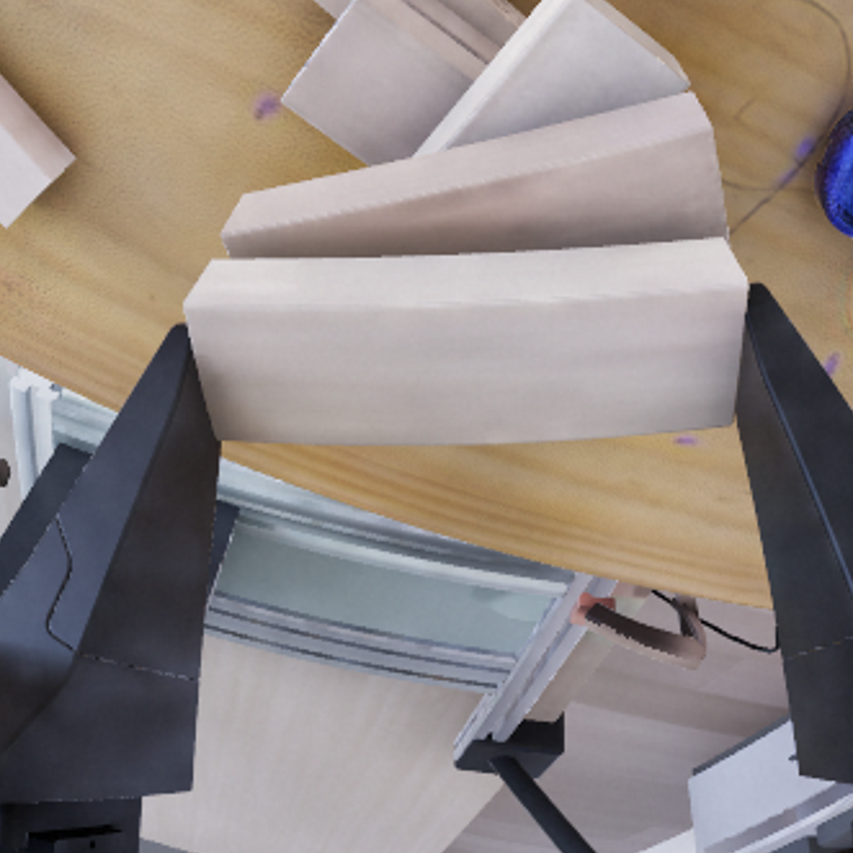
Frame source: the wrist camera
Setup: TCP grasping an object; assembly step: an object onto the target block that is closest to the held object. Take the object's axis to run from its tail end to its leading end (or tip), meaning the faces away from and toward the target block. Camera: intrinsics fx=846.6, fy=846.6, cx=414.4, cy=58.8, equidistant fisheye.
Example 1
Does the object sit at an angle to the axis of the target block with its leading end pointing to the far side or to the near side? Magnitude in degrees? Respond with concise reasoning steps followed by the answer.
If it were straight, the object would be seen about 36° from end-on
It's seen about 32° from end-on
Its tail end leans 36 - 32 = 4° to the near side, so its leading end points to the far side
=> far side, 4 degrees

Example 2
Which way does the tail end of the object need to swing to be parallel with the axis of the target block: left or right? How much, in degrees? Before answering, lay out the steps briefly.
Leading end at (468, 324)
10 mm back along its center line: (466, 361)
If it were straight, that would be at (465, 366)
The difference has a component of 0.7 px right
At about 7.23 px/mm, that's 0.7 / 7.23 = 0.1 mm
Its tail end leans asin(0.1 / 10) = 1° that way, so its leading end points left
=> left, 1 degree

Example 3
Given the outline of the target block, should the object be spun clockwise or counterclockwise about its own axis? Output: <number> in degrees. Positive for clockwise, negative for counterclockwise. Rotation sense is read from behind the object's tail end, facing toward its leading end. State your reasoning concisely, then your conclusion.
Across its leading end, its midline runs from (226, 326) to (718, 307)
Matched to the target block, that would run from (238, 364) to (716, 265)
So it's rolled about 11° clockwise
=> -11

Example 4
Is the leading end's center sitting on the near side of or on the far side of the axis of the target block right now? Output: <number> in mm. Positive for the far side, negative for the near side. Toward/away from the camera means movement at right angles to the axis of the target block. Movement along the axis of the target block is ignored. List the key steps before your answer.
Leading end at (468, 324), target block at (475, 256)
Gap along the axis ≈ 5.1 mm
Pushed straight on, it lands at (470, 304)
Its miss has a component of 48.5 px to the far side
Scale that way ≈ 5.47 px/mm
Offset = 48.5 / 5.47 = 8.9 mm
=> +8.9

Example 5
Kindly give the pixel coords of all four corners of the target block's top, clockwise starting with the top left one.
(216, 232), (713, 122), (734, 268), (272, 359)

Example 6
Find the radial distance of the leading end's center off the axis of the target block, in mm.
8.9 mm
